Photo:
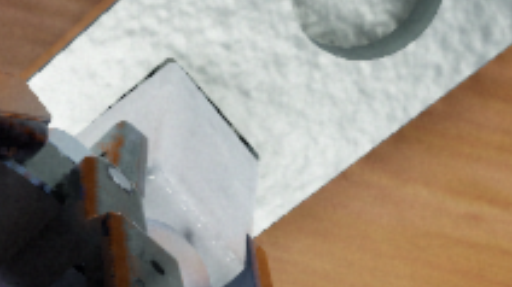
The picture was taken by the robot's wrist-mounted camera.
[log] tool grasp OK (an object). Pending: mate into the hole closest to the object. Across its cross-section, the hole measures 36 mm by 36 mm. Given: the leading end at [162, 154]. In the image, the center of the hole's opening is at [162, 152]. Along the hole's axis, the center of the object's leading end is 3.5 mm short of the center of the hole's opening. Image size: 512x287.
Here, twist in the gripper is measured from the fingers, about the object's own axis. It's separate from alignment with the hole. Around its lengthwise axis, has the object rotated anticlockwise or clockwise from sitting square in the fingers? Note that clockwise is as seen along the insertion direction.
clockwise
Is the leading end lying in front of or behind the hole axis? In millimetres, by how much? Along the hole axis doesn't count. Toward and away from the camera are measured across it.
0.8 mm in front
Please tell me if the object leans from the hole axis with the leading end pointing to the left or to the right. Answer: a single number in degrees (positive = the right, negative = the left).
4
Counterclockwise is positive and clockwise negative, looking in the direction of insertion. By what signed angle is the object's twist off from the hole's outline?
-2°
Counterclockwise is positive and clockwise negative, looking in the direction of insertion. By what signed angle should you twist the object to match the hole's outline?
+2°
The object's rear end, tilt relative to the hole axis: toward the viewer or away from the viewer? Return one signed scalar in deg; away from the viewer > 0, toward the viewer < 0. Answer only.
2
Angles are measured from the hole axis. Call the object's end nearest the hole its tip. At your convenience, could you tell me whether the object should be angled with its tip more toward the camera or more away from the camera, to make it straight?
Away
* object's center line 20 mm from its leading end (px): [157, 185]
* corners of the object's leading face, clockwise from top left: [65, 141], [174, 58], [262, 166], [152, 241]
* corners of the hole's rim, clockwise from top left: [63, 145], [170, 54], [263, 159], [155, 243]
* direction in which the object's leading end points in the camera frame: [0.13, -0.37, 0.92]
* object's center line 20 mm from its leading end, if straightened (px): [164, 182]
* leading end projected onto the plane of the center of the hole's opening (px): [162, 149]
